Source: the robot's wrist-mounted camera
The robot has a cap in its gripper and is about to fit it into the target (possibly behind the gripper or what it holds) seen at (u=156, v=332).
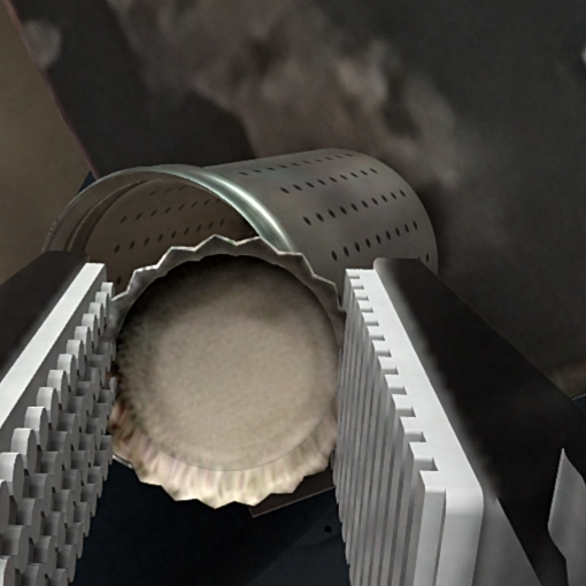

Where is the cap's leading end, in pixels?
(226, 363)
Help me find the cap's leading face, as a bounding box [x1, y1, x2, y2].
[111, 246, 342, 470]
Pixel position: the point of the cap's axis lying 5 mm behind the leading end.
(225, 377)
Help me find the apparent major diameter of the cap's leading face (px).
232
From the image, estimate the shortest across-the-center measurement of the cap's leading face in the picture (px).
224
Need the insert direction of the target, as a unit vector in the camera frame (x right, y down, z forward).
[0.52, -0.33, 0.78]
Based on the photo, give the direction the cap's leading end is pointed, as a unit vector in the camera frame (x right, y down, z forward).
[0.07, -0.40, 0.91]
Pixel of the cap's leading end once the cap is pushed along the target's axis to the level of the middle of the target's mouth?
(249, 352)
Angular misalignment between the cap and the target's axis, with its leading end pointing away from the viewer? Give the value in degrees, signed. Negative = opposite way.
24
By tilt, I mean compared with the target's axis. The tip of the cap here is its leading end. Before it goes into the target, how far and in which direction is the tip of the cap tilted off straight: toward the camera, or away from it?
24° away from the camera
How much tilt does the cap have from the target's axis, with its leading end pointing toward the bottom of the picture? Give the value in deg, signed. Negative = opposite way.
-13
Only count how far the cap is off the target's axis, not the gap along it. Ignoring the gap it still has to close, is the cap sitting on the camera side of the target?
Yes
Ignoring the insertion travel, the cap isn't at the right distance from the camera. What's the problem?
It's too close to the camera.
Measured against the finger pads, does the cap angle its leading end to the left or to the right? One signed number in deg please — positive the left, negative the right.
0
